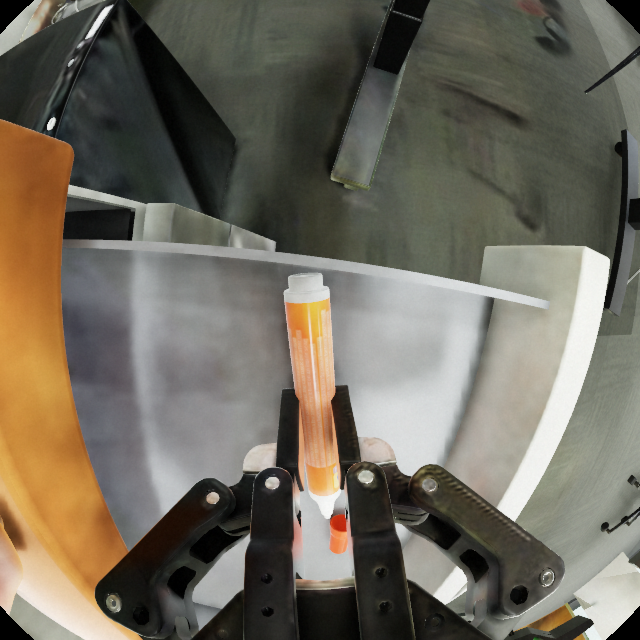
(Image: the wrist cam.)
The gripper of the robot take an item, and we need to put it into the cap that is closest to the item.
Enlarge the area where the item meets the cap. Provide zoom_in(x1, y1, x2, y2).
zoom_in(270, 450, 370, 550)
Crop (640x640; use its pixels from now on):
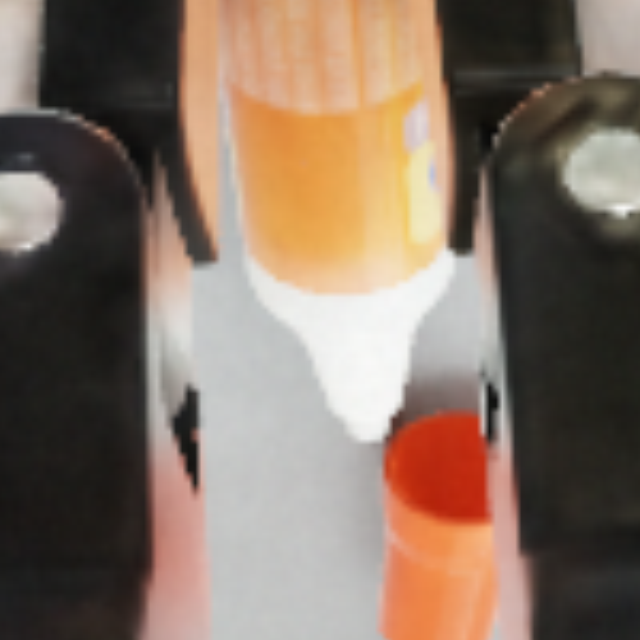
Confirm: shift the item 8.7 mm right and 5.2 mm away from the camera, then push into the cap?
No. Swing the item's tail end 7 degrees right and 5 degrees away from the camera, pivoting on its leading end. Then make that move, and slide it straight in.
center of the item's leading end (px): (368, 429)
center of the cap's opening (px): (463, 467)
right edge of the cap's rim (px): (534, 474)
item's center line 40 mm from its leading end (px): (337, 118)
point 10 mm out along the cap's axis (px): (475, 400)
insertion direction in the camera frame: [-0.06, 0.98, 0.21]
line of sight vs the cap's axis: 39 degrees
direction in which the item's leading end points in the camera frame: [0.07, 0.96, 0.27]
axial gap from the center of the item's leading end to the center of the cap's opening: 10.2 mm
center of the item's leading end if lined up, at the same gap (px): (475, 398)
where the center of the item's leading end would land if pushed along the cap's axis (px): (360, 498)
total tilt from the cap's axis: 8 degrees
